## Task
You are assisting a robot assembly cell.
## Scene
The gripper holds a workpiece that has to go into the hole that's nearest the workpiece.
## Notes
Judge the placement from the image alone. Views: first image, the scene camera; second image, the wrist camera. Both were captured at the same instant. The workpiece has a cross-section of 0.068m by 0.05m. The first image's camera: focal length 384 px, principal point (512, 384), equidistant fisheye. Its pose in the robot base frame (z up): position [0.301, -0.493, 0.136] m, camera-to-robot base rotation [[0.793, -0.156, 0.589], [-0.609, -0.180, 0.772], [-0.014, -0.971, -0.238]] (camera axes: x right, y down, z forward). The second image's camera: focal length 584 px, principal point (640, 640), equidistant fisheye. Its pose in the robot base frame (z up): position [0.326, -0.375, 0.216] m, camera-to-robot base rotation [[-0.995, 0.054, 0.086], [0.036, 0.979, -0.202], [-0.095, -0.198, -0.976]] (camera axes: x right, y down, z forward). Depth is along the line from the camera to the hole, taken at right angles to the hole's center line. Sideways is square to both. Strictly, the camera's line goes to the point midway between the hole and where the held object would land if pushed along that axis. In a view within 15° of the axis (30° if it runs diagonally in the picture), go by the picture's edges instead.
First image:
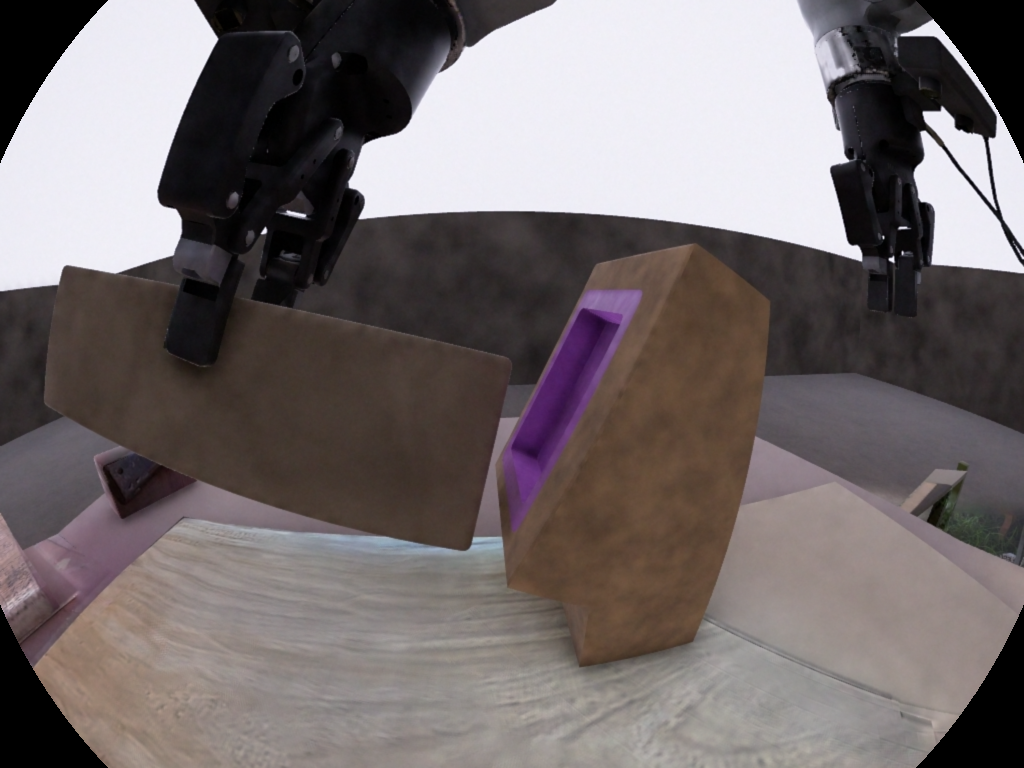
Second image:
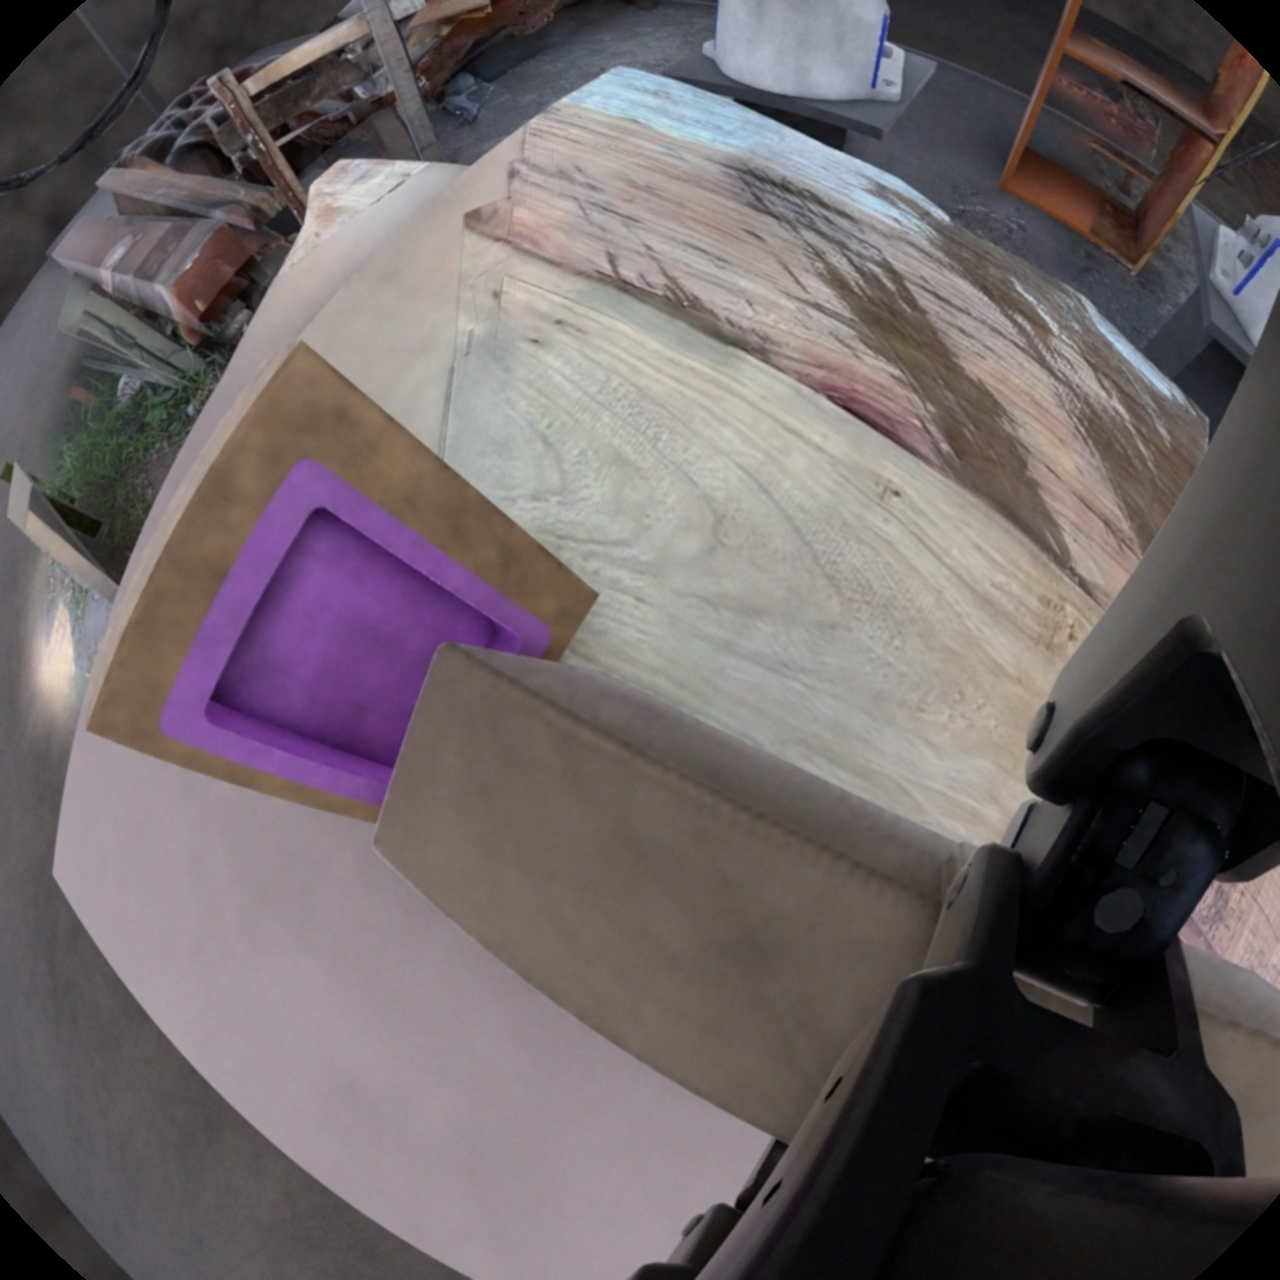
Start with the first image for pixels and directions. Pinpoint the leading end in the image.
(483, 446)
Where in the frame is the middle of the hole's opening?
(557, 394)
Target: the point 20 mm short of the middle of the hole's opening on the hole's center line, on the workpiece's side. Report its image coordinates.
(508, 372)
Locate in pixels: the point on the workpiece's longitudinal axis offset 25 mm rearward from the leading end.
(419, 433)
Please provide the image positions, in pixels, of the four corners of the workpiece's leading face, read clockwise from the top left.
(494, 361), (515, 360), (470, 553), (462, 504)
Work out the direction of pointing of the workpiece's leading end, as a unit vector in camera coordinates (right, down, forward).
[0.96, 0.22, 0.18]
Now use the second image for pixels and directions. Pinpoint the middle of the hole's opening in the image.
(377, 674)
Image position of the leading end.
(496, 746)
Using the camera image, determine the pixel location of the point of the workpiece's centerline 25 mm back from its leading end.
(573, 797)
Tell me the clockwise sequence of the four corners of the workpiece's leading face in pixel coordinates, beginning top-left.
(435, 637), (598, 669), (537, 814), (365, 846)
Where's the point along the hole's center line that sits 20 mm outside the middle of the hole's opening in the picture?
(415, 712)
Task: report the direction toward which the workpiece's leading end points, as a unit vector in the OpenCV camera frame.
[-0.82, -0.37, 0.43]
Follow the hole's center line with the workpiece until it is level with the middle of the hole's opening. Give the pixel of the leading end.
(463, 718)
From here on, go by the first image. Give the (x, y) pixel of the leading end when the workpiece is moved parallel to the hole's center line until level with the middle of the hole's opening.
(520, 461)
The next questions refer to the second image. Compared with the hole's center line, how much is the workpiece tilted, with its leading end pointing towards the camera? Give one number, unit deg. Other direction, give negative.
10
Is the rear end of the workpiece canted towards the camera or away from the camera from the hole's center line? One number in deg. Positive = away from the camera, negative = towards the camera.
10
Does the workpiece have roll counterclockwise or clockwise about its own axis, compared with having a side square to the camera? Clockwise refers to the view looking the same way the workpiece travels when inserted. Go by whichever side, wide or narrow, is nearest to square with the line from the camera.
Counterclockwise
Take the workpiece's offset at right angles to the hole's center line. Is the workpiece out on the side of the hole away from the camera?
Yes
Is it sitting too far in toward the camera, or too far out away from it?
Too far out away from it
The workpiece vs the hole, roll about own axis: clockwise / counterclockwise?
Counterclockwise
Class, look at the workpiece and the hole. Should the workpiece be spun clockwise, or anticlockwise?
clockwise
